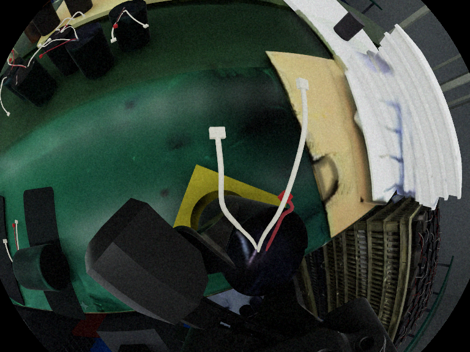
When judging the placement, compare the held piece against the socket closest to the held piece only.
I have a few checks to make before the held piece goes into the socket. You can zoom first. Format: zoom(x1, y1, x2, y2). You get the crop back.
zoom(160, 110, 370, 320)
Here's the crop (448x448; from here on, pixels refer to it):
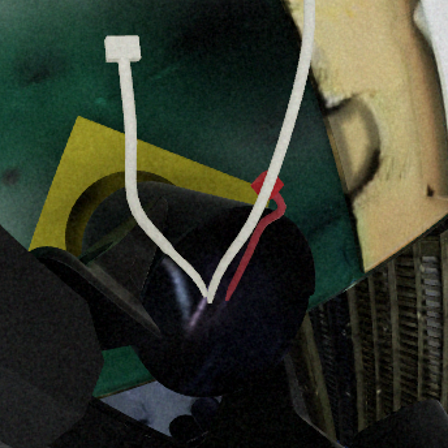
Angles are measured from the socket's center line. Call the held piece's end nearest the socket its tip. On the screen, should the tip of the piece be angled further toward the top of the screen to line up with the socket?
No
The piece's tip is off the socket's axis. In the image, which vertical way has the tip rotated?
Up
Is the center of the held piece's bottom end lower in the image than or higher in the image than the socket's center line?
lower
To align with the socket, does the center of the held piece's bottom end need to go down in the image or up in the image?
up
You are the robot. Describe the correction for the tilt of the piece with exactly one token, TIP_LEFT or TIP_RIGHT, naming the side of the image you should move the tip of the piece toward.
TIP_RIGHT
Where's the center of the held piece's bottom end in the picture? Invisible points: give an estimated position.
(145, 246)
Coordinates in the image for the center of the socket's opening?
(134, 238)
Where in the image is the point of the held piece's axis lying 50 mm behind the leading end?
(181, 271)
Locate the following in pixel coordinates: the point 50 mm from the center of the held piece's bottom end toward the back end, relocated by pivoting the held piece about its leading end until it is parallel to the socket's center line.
(168, 263)
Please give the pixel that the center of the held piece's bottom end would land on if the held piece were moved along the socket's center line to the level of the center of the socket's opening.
(142, 243)
